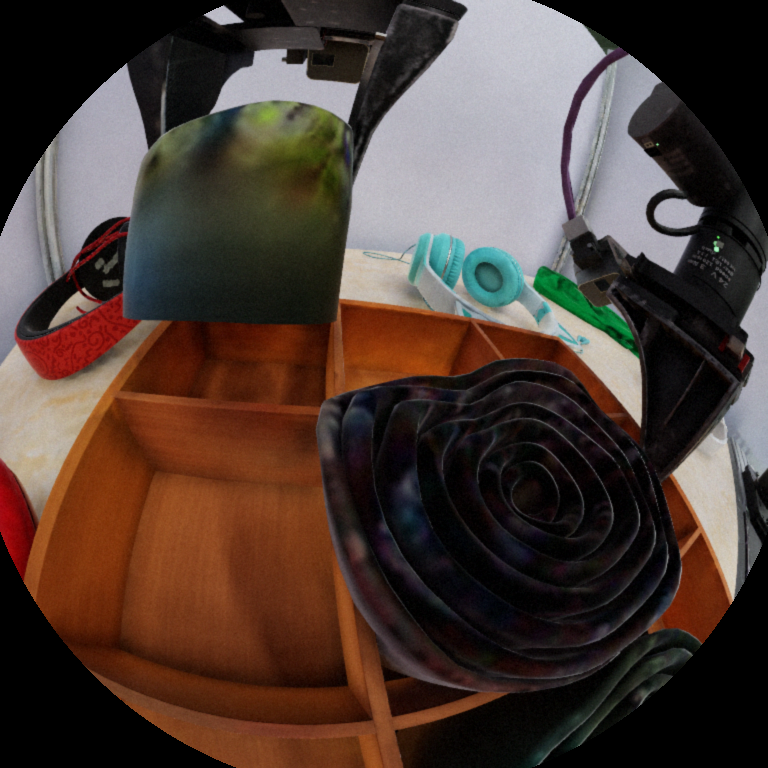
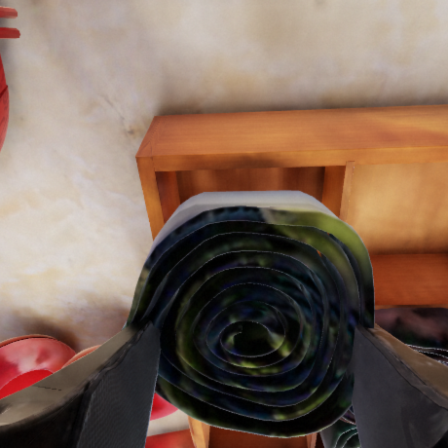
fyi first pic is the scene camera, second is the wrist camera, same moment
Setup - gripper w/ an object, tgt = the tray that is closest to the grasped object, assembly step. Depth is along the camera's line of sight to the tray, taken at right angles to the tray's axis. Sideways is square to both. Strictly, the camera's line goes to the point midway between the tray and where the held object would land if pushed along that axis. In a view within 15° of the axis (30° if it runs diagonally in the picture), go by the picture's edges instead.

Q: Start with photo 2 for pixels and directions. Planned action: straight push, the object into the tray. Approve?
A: No. Tilt the object's back end 20 deg away from the viewer, pivoting on its leading end. Move the object 6 mm toward the viewer. Then guide it straight in.
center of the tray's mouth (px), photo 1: (242, 334)
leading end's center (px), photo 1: (235, 310)
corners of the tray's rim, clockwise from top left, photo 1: (196, 295), (334, 302), (336, 408), (118, 391)
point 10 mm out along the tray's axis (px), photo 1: (240, 313)
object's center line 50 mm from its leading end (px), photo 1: (250, 184)
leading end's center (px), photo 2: (251, 275)
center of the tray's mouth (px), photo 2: (251, 247)
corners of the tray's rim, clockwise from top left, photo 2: (154, 171), (346, 164), (327, 306), (179, 309)
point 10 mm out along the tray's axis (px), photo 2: (251, 259)
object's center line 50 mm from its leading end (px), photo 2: (249, 322)
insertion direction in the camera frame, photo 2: [0.02, -0.65, 0.76]
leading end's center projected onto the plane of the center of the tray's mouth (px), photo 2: (251, 256)
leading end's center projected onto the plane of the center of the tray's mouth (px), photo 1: (237, 341)
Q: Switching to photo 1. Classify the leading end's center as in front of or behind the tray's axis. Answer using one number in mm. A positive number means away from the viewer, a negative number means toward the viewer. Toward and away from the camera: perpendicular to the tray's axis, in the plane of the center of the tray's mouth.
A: -6
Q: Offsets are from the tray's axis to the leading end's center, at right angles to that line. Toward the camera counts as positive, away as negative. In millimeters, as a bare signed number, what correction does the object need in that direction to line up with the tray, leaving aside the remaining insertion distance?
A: -6
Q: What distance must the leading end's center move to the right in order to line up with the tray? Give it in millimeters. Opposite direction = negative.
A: 2
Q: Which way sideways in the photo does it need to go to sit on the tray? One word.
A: right
